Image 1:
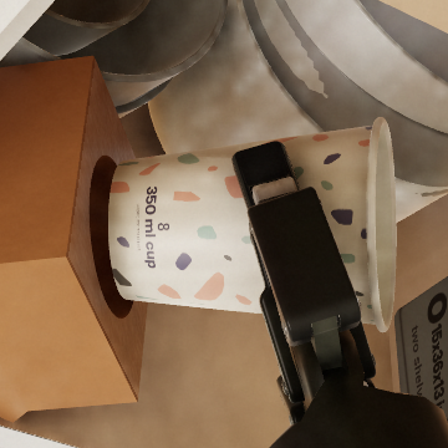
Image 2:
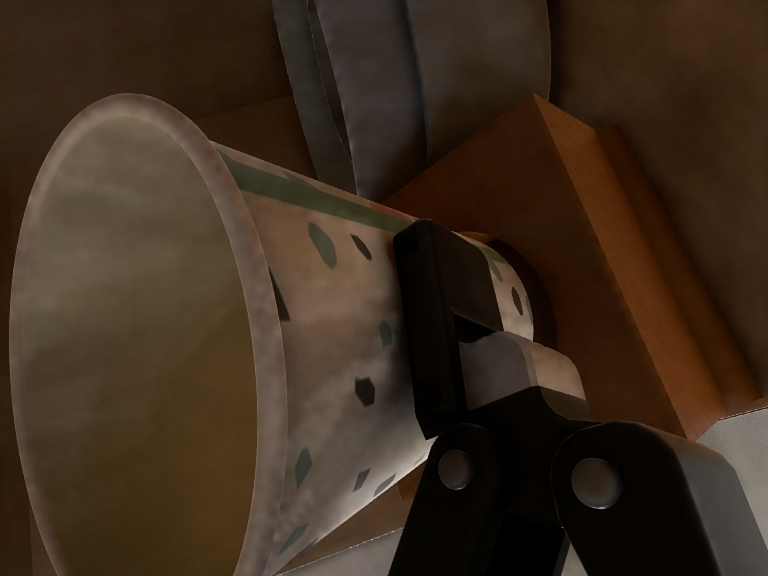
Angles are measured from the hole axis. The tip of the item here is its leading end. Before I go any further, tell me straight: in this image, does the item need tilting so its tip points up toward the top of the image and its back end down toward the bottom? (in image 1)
No
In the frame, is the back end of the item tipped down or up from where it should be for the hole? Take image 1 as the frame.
down
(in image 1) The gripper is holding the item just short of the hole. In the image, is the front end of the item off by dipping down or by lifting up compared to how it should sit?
up
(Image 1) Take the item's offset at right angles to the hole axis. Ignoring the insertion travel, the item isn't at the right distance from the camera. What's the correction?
Bring it closer to the camera.
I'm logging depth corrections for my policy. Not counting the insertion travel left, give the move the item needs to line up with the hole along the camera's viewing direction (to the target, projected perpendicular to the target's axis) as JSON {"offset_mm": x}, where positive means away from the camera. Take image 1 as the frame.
{"offset_mm": -2.6}
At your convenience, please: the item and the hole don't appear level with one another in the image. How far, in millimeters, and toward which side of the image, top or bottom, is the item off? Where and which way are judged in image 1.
Toward the top, 2.3 mm
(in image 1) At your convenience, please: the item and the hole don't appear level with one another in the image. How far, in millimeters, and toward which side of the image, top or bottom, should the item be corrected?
Toward the bottom, 2.3 mm
